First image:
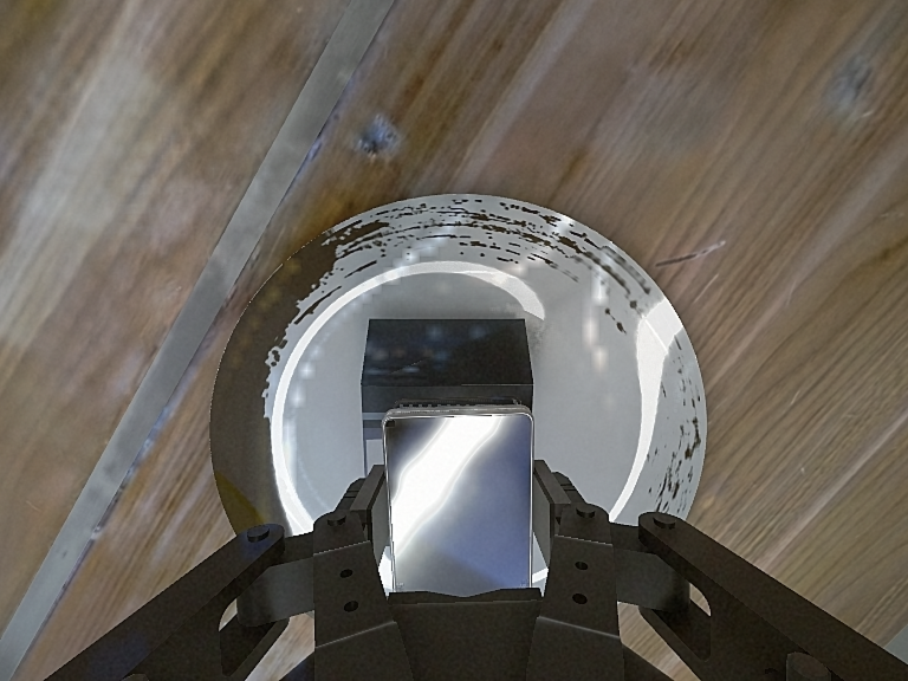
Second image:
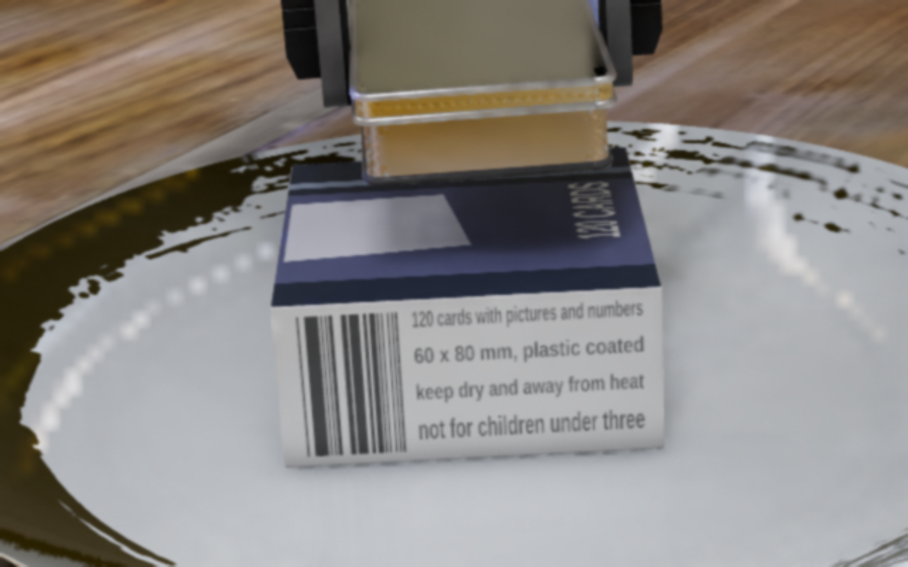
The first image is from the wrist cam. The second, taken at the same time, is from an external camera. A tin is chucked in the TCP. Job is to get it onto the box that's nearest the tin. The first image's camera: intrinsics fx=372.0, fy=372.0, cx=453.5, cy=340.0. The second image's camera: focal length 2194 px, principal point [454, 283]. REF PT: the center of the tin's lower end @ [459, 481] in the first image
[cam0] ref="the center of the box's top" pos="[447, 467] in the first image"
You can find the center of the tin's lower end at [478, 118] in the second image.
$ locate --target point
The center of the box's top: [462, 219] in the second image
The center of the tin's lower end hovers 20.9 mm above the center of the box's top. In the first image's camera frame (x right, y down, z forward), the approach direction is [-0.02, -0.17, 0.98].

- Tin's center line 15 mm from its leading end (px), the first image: [460, 504]
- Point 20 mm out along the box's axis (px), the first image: [447, 492]
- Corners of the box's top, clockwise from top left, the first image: [359, 382], [534, 381], [527, 546], [366, 548]
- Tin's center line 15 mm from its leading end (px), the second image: [474, 51]
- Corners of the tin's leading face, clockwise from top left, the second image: [360, 72], [579, 56], [615, 170], [362, 189]
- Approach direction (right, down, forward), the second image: [0.05, 0.92, 0.39]
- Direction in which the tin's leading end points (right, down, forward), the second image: [0.06, 0.91, 0.41]
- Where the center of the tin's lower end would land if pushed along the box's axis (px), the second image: [483, 209]
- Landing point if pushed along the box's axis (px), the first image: [457, 457]

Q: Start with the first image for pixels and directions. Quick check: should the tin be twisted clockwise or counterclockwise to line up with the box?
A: clockwise

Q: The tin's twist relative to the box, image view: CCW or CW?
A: CCW

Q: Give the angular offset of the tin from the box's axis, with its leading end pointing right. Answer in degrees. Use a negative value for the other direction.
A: +1

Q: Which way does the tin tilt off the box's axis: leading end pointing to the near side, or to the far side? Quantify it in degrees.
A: 1° to the near side

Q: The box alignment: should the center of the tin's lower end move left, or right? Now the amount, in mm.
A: 5 mm left

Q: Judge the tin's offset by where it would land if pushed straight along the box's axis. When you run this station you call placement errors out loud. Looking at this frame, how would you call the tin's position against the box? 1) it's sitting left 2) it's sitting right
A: 2

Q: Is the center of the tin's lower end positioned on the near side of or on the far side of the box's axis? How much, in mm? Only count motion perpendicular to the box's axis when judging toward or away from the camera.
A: 5 mm to the near side

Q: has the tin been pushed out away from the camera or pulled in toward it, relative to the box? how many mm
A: pulled in toward the camera, 5 mm
